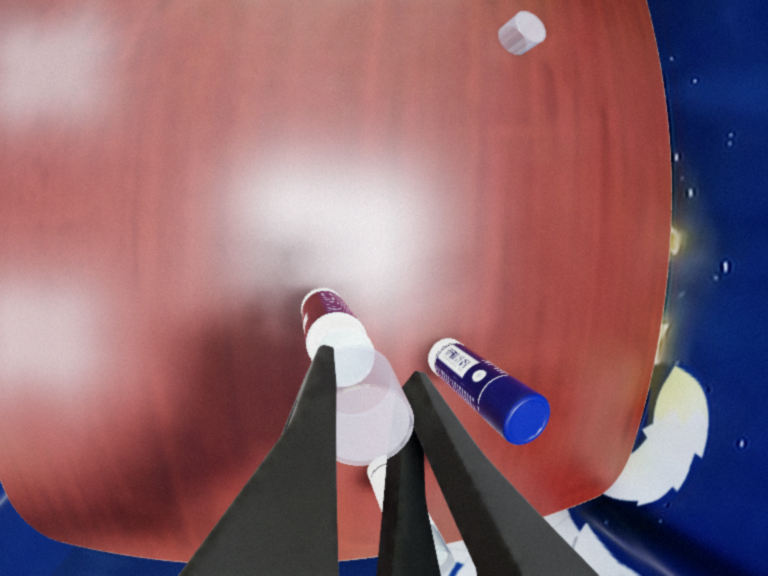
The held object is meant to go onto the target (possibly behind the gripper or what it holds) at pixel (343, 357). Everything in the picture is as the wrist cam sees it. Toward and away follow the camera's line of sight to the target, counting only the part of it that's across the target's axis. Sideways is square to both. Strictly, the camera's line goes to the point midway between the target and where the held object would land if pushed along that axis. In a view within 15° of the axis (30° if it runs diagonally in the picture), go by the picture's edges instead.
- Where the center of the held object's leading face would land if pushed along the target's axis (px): (344, 362)
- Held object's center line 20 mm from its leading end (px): (362, 418)
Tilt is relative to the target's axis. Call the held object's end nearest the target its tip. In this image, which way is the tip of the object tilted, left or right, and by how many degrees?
Right, 4.8 degrees
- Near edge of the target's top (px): (331, 329)
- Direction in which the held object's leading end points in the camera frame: [-0.19, -0.25, 0.95]
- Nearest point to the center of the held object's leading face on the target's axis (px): (352, 377)
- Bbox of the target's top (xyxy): [311, 326, 375, 387]
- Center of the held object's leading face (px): (353, 382)
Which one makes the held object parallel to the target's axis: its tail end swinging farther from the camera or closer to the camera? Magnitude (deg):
Closer, 4.7°
